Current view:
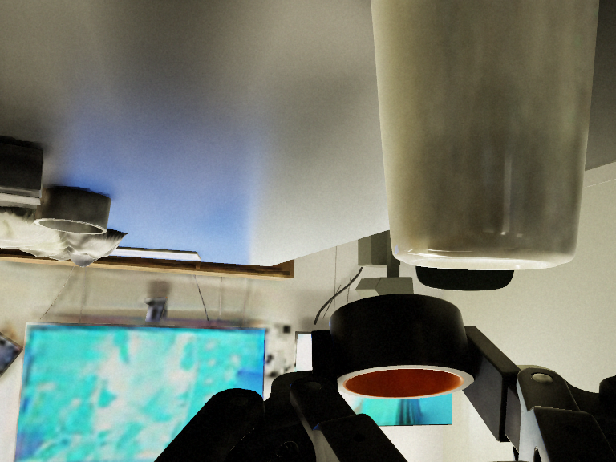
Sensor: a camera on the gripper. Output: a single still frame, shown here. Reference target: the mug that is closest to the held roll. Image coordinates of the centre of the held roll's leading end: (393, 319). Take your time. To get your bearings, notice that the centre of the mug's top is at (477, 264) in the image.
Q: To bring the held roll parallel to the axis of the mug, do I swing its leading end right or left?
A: Right

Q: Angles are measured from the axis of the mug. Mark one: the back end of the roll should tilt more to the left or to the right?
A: left

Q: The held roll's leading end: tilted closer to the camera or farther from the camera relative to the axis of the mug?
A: Farther

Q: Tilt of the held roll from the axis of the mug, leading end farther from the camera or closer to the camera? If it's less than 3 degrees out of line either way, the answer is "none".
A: Farther
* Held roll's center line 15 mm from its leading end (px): (397, 361)
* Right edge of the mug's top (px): (563, 266)
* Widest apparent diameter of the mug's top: 164 px
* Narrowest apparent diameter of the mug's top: 13 px
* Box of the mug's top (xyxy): [400, 256, 564, 270]
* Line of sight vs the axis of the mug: 85.0 degrees
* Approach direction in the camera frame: [0.05, -0.99, 0.15]
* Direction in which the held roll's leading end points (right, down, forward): [0.01, -0.84, 0.54]
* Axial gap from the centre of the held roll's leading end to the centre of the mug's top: 21 mm
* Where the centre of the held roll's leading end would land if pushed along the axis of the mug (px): (395, 261)
